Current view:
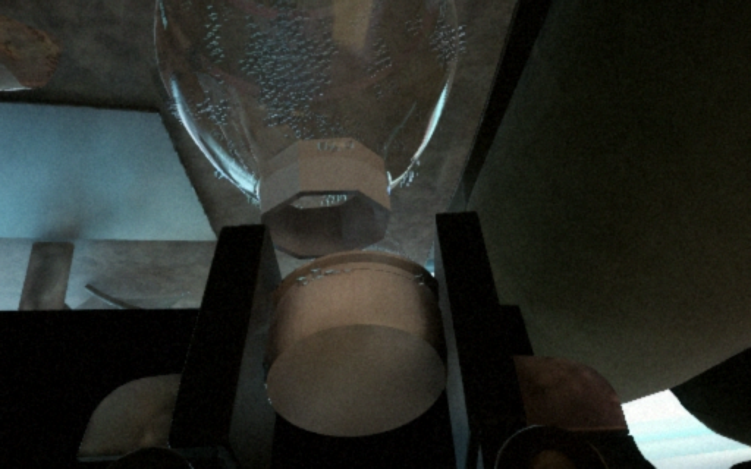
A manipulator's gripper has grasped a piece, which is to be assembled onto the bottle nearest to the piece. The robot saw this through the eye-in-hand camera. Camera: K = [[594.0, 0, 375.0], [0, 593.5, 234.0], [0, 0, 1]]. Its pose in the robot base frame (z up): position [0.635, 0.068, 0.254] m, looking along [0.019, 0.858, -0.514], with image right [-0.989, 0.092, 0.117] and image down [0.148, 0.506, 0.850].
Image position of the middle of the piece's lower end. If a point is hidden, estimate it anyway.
[356, 317]

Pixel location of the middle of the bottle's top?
[325, 227]

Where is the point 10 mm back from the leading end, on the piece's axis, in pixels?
[360, 365]

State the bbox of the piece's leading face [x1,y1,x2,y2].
[264, 248, 447, 375]

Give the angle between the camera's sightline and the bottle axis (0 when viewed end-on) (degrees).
58 deg

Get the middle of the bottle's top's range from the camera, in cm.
11.0 cm

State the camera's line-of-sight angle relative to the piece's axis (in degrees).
46 deg

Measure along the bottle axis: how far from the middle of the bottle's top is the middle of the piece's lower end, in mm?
18.7 mm

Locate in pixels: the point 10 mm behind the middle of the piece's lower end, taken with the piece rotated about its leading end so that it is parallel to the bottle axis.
[363, 375]

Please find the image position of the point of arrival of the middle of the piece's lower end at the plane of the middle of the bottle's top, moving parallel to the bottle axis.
[346, 223]

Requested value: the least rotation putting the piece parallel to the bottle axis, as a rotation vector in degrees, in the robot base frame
[-20, 0, 0]

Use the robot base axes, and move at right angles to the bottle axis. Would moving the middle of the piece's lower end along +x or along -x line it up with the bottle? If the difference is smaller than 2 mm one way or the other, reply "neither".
+x

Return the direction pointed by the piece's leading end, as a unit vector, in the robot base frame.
[0.00, 0.35, -0.94]

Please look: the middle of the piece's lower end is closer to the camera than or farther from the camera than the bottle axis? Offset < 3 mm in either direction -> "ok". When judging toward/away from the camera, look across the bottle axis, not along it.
ok

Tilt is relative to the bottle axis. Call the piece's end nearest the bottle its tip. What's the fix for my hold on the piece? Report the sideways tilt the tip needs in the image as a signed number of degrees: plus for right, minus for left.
-2°

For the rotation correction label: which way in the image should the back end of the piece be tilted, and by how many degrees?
Right, 2°

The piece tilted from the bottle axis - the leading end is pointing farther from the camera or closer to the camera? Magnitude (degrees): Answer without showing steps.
Farther, 20 deg

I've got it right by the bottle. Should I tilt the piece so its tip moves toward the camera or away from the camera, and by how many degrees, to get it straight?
Tip toward the camera, 20°

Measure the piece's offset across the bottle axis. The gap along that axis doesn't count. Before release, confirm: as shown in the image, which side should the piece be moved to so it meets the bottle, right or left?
Left
